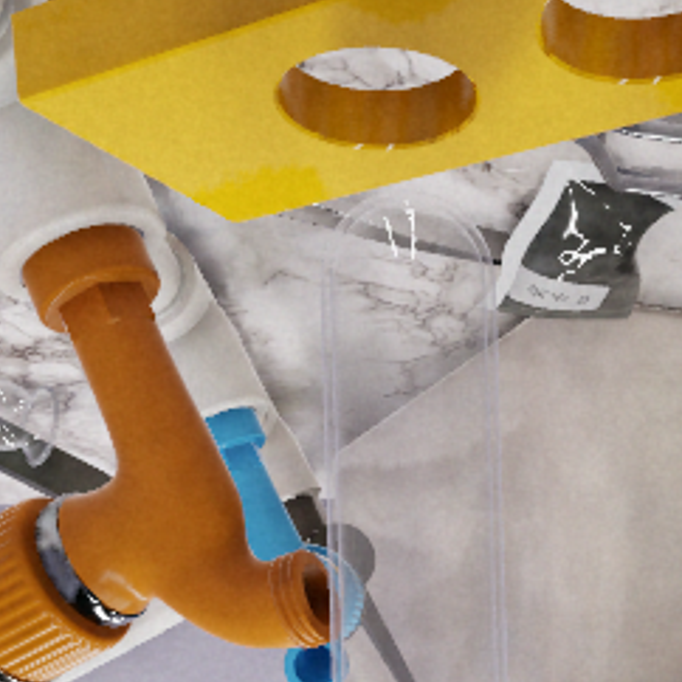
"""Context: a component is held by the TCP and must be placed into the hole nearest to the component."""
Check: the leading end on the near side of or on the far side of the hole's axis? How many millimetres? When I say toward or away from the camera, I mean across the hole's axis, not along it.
0.0 mm

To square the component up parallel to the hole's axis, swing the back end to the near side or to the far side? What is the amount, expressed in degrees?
far side, 1°
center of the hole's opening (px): (378, 102)
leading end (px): (405, 197)
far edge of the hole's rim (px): (380, 148)
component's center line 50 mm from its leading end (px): (419, 645)
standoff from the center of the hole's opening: 10.5 mm
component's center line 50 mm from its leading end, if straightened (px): (418, 645)
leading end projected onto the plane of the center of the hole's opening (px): (402, 102)
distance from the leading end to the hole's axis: 2.8 mm
